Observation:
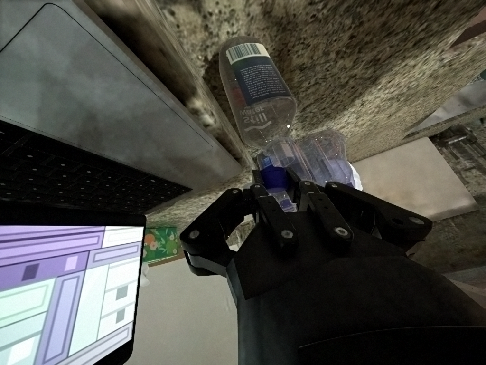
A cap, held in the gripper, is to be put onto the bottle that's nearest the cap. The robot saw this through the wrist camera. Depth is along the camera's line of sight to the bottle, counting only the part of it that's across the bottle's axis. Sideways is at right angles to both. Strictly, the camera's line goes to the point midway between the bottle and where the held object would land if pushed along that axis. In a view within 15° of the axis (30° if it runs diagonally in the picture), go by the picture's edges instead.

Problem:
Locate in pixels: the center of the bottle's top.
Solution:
x=284, y=162
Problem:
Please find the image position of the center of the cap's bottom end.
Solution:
x=271, y=172
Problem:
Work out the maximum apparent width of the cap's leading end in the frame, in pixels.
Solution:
28
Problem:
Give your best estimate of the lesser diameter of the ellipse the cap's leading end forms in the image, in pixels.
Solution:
10
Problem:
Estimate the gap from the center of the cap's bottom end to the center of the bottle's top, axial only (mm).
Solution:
3.2
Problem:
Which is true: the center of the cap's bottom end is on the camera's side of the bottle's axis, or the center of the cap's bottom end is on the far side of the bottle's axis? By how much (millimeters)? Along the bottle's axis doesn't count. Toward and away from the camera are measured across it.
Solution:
Hard to tell from this view: somewhere between 2.0 mm to the camera's side and 10.0 mm to the far side. I'd look again from closer, or from another side.
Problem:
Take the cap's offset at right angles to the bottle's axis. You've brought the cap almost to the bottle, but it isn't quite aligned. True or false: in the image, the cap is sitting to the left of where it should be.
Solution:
True
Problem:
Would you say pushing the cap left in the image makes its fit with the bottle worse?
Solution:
Yes
